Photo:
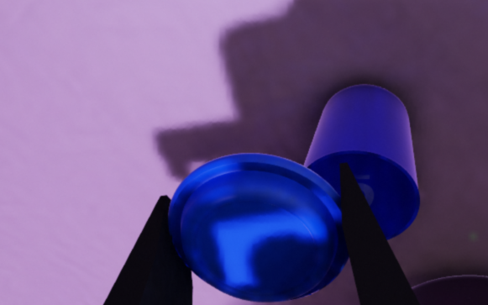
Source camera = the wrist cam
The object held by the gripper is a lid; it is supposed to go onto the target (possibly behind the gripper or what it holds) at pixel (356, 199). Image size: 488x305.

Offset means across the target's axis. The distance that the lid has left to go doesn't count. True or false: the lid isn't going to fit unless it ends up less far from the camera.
False
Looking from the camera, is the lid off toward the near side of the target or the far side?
Near side
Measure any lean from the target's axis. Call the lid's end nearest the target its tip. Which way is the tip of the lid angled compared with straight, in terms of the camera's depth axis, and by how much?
Away from the camera, 4.7°
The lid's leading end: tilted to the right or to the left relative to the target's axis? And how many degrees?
1.2° left
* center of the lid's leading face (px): x=260, y=227
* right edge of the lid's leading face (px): x=351, y=243
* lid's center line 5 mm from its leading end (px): x=256, y=243
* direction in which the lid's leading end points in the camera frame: [0.15, -0.55, 0.82]
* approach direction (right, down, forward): [0.18, -0.61, 0.77]
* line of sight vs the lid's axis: 40.4°
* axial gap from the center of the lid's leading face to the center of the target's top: 28.6 mm
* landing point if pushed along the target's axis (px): x=281, y=144
